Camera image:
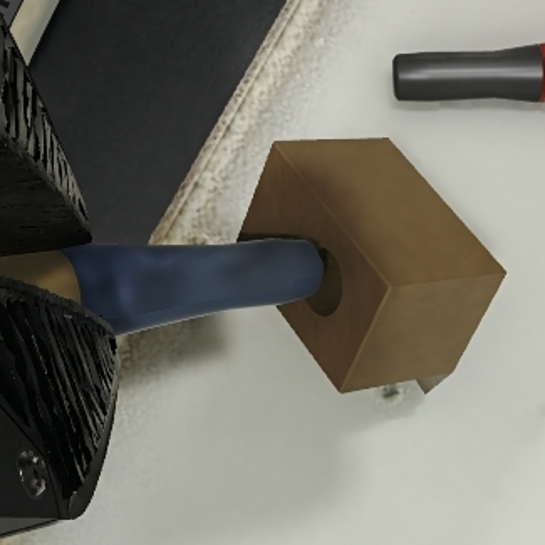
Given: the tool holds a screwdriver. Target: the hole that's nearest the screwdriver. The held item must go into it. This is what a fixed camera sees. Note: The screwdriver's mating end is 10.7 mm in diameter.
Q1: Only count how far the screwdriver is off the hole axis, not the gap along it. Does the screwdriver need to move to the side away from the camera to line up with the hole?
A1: Yes

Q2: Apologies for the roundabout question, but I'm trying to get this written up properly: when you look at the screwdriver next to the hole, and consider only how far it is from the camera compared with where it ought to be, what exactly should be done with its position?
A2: Move it farther from the camera

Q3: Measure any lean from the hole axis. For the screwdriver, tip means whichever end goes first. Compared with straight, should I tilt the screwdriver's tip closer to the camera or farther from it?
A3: Farther from the camera.

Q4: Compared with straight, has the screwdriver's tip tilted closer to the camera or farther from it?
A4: Closer to the camera.

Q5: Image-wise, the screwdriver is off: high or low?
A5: High
